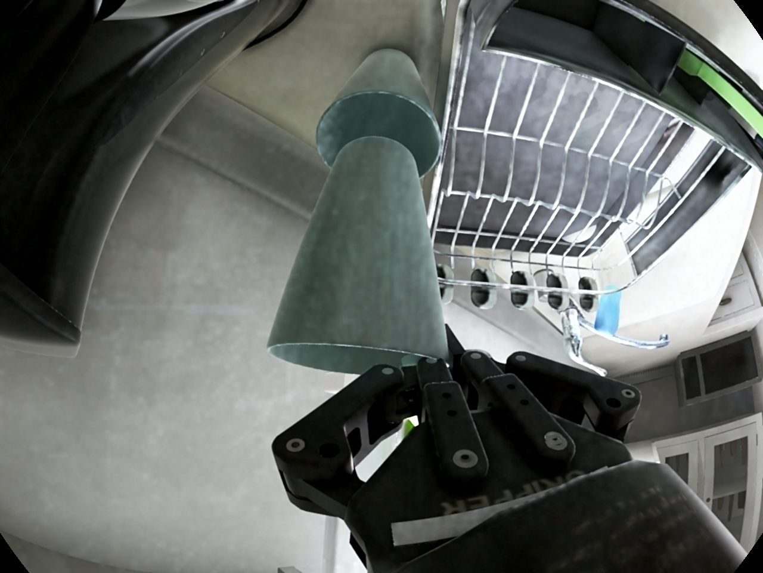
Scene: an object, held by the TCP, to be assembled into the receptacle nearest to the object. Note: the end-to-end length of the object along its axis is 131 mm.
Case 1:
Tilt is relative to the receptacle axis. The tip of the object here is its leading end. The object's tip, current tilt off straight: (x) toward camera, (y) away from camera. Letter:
x

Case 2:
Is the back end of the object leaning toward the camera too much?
No
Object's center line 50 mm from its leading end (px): [369, 223]
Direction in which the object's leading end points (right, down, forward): [0.07, -0.92, 0.39]
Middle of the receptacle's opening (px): [377, 145]
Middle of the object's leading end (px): [376, 164]
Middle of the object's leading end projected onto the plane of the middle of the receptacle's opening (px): [377, 150]
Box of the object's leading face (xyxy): [337, 135, 414, 188]
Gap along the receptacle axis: 16 mm
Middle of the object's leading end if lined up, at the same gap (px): [375, 159]
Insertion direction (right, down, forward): [0.08, -0.89, 0.45]

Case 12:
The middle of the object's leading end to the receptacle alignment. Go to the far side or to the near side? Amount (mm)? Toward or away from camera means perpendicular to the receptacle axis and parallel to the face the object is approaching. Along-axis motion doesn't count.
Near side, 4 mm

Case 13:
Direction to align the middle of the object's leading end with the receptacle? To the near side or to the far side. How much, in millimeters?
Near side, 4 mm
